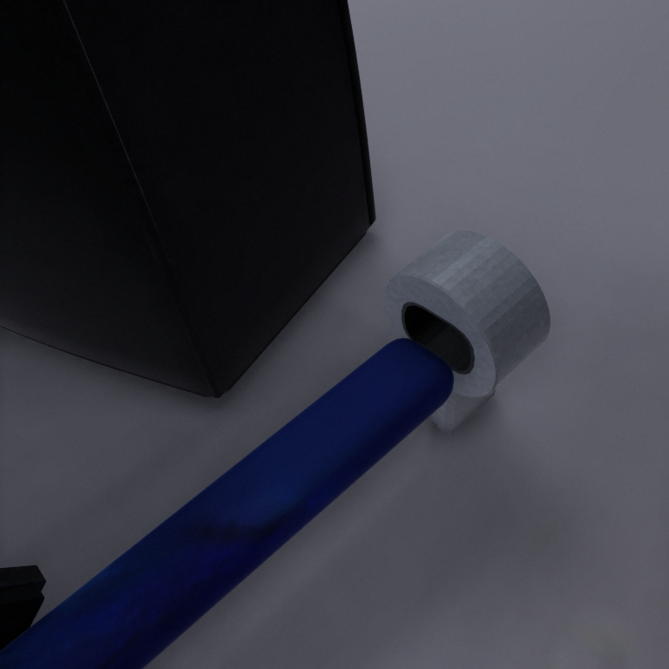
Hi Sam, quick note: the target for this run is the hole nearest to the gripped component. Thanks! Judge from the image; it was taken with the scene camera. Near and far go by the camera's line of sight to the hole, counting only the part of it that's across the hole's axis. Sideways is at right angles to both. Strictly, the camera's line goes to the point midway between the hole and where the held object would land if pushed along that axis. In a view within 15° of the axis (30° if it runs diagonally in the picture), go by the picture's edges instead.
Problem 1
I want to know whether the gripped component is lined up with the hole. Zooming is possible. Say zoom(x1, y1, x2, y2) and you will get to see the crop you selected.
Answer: zoom(200, 260, 510, 570)
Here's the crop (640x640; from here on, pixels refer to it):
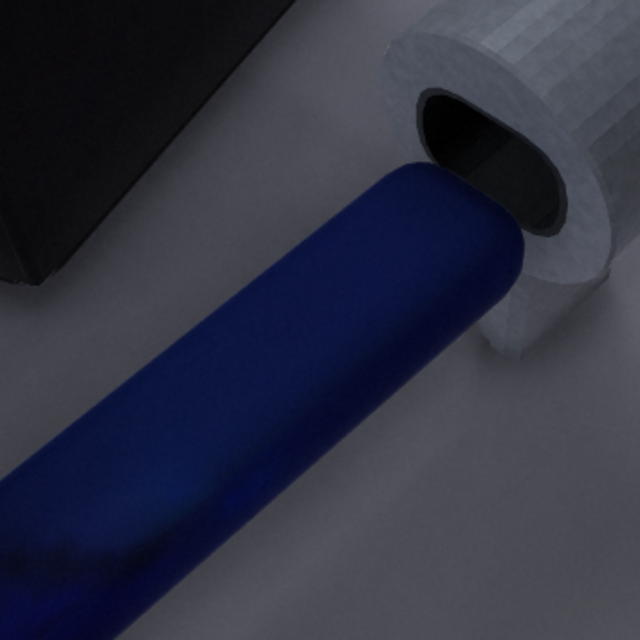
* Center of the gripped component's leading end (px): (481, 205)
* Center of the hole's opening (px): (488, 161)
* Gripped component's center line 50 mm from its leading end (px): (128, 500)
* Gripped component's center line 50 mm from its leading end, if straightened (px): (131, 507)
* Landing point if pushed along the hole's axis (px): (488, 198)

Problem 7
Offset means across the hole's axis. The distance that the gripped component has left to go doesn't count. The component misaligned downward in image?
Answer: Yes

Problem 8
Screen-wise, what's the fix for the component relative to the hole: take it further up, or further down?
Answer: Take it further up on the screen.

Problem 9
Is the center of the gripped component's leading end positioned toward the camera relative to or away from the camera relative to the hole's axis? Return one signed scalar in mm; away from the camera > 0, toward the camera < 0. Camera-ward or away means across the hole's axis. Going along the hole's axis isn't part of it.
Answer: 5.6

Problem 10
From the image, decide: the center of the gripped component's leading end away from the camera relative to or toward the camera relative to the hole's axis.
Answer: Away
